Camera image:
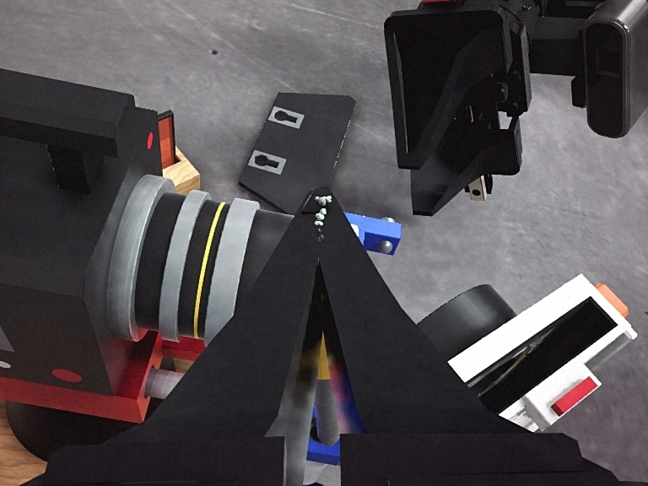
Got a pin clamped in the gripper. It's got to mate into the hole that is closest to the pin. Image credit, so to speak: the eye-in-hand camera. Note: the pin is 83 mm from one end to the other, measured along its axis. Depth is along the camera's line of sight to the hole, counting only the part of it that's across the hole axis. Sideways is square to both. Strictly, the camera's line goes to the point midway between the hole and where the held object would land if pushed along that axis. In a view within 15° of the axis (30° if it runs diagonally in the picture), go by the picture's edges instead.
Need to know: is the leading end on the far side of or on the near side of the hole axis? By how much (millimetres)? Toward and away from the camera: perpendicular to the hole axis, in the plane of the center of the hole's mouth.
near side, 6 mm
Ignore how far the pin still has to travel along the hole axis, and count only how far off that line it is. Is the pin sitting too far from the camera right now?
No
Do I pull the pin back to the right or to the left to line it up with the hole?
left
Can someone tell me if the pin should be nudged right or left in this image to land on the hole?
It should be nudged left.
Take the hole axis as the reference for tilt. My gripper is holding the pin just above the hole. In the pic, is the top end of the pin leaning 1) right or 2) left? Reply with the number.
2
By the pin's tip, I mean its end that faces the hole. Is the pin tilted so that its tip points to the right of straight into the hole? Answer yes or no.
yes
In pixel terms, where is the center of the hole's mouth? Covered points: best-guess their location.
[321, 429]
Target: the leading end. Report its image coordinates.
[329, 440]
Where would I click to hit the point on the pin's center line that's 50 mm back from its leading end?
[324, 356]
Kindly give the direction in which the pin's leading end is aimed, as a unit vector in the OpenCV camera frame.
[0.03, 0.65, 0.76]
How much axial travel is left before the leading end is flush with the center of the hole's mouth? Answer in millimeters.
12 mm
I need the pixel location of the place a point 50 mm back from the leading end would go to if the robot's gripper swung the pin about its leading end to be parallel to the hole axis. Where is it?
[360, 375]
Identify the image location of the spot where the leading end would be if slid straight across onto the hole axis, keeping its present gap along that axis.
[327, 416]
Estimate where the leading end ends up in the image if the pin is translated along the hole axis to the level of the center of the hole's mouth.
[323, 452]
